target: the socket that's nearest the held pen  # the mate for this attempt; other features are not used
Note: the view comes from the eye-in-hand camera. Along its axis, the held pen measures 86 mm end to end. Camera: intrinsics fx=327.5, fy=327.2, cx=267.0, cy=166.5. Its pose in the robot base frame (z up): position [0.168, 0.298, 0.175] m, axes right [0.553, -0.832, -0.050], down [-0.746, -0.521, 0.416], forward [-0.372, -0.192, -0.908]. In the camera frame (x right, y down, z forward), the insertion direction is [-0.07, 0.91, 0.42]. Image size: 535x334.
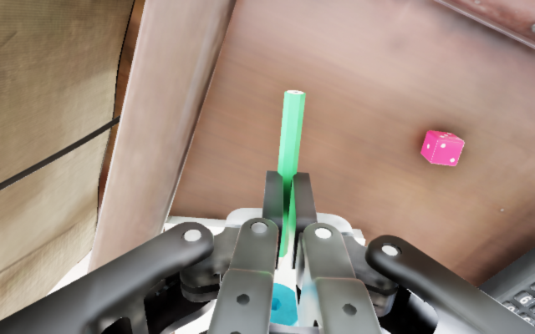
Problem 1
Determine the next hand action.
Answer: Move the held pen 1.7 mm farther from the camera. Then slide it straight in.
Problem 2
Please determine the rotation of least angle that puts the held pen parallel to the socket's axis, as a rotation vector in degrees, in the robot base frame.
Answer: [1, -1, 0]
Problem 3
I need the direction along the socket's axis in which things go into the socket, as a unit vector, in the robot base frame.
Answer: [-0.87, -0.49, 0.00]
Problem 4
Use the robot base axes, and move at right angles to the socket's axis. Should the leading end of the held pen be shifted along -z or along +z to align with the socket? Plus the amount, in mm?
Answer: 1.7 mm -z
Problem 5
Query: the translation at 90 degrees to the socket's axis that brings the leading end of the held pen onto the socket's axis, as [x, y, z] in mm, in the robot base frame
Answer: [0.0, 0.1, -1.7]
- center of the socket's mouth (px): (273, 303)
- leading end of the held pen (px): (277, 271)
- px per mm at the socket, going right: 1.9
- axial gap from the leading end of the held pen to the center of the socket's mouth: 23.2 mm
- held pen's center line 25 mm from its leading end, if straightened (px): (281, 228)
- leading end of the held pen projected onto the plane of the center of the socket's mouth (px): (273, 306)
